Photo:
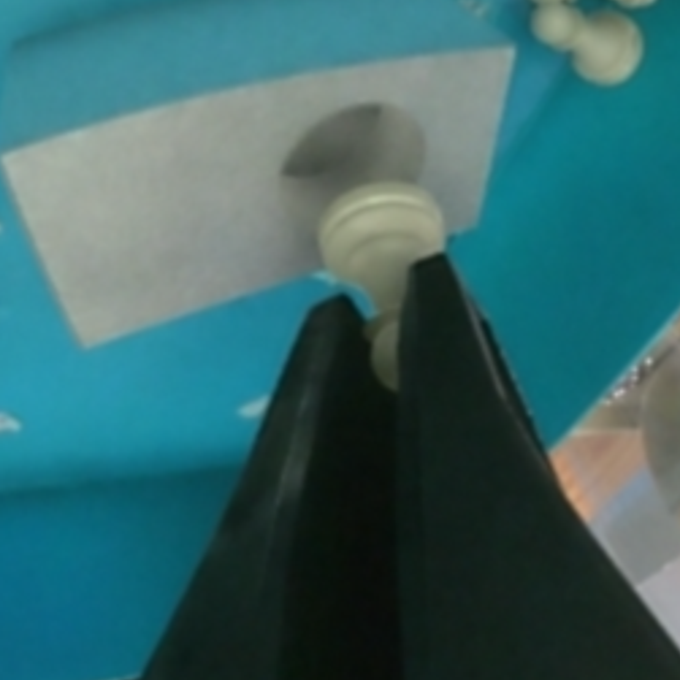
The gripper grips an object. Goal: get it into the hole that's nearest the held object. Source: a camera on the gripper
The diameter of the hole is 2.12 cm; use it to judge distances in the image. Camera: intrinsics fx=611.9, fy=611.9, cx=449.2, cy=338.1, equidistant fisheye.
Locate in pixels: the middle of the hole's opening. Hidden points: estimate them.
[355, 172]
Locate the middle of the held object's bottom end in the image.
[379, 224]
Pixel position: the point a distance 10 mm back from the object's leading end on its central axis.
[392, 284]
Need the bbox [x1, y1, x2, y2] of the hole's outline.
[278, 102, 426, 235]
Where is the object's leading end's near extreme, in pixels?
[353, 187]
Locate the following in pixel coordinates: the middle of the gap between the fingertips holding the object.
[433, 360]
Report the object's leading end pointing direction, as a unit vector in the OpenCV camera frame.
[-0.22, -0.84, 0.50]
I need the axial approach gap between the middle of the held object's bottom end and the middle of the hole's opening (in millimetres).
5.6 mm
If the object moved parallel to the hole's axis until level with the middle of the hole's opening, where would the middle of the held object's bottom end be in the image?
[362, 200]
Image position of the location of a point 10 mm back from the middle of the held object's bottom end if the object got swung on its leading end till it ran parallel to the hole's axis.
[414, 274]
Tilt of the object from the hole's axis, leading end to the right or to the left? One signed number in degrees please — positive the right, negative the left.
17
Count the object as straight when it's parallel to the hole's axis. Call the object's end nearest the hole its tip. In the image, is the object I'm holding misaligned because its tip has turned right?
Yes
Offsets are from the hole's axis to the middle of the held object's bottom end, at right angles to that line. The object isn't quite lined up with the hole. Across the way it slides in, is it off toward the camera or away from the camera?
away
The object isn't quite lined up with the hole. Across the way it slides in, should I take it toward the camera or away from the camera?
toward
